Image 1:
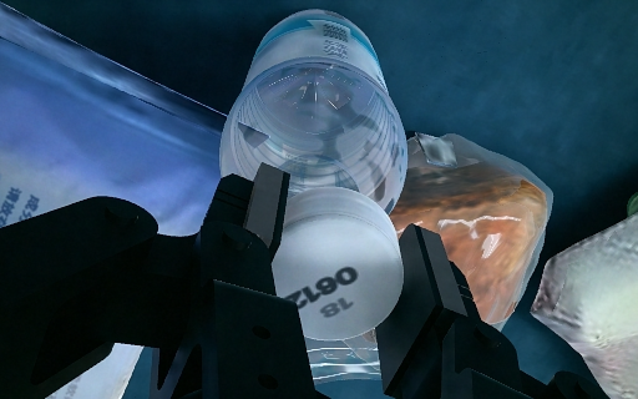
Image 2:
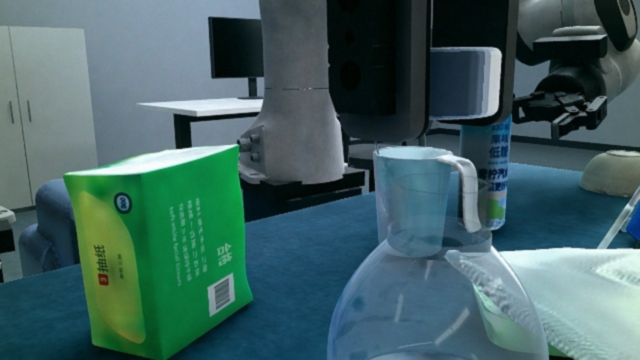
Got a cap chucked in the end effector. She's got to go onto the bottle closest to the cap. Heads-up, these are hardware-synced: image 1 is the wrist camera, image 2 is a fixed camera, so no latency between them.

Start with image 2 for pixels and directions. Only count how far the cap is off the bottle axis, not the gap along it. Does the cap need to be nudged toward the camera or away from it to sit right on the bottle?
Toward it

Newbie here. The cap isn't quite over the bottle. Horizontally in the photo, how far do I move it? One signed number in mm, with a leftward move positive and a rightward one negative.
-2 mm

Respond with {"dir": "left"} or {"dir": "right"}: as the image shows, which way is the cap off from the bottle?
{"dir": "left"}

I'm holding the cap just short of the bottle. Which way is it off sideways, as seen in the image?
Left.
